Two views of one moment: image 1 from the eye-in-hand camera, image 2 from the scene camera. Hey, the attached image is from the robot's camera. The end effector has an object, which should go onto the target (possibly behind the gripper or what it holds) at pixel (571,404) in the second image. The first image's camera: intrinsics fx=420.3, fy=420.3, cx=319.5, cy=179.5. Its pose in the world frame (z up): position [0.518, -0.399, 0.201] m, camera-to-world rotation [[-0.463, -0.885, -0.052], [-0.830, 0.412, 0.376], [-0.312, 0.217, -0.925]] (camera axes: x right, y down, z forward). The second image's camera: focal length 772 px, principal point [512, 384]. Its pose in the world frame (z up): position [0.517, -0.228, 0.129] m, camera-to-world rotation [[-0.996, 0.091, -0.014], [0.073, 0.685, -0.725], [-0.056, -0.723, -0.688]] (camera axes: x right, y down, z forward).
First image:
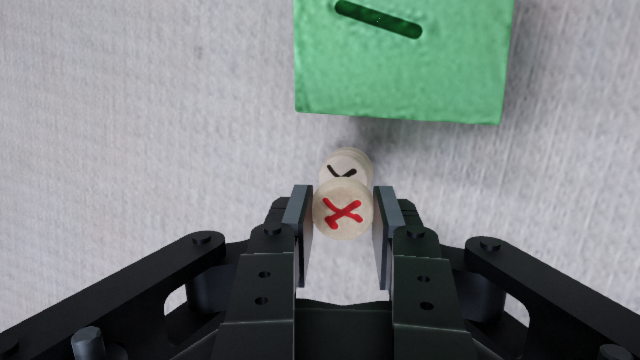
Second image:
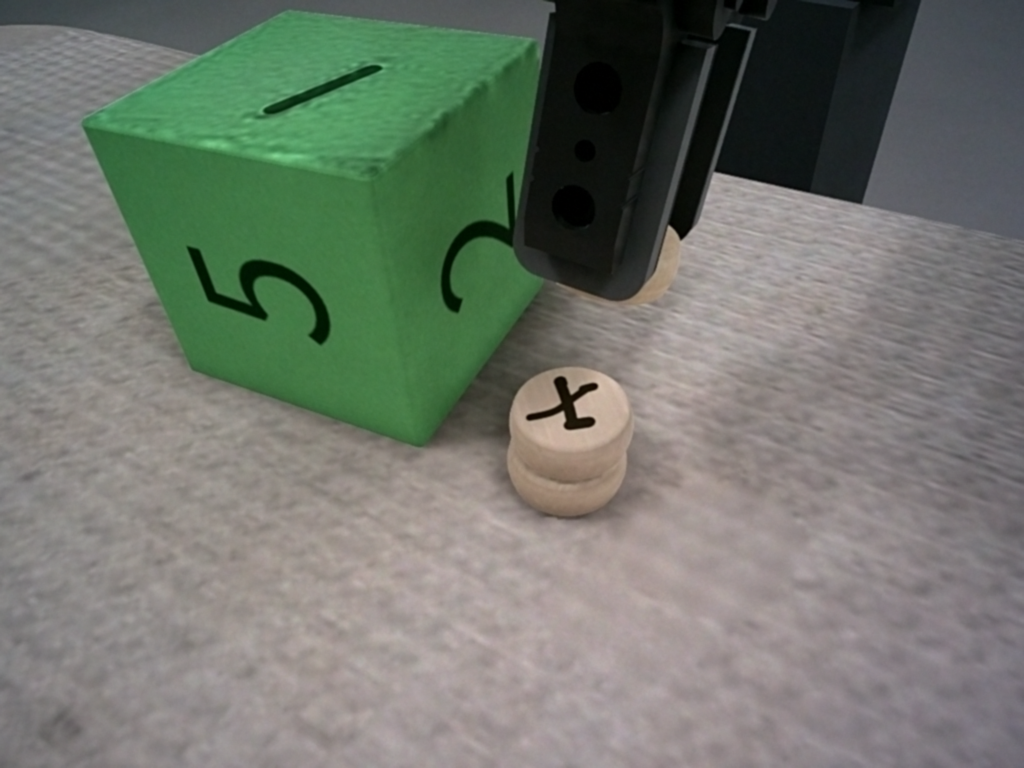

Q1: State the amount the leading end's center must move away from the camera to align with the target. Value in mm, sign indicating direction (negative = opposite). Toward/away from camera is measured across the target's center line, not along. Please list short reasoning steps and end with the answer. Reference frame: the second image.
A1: The second image: leading end at [601, 275], target at [571, 404]
The first image: leading end at [342, 203], target at [342, 180]
Let g be the gap along the axis, d the offset away from the second image's camera, and s the offset to the right in the second image
s ≈ 5.3 mm
In the second image it looks 22.9 mm out along the axis: 0.71 g + 0.71 d - 0.02 s = 22.9
In the first image it looks 5.5 mm out along the axis: 0.34 g - 0.87 d + 0.34 s = 5.5
Solving: g = 26.4 mm, d = 6.0 mm
So: -6.0
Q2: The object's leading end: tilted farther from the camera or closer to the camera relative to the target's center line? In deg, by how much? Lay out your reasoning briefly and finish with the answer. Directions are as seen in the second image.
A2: If it were straight, the object would be seen about 54° from end-on
It's seen about 66° from end-on
Its tail end leans 66 - 54 = 12° farther from the camera, so its leading end points closer to the camera
So: Closer, 12°
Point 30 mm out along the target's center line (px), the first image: [321, 197]
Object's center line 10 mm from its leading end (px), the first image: [342, 214]
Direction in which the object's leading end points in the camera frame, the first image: [0.06, -0.37, 0.93]
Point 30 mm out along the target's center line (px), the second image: [570, 279]
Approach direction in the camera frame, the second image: [0.06, 0.72, 0.69]
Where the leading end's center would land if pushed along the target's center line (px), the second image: [598, 383]
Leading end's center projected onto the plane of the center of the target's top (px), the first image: [358, 187]
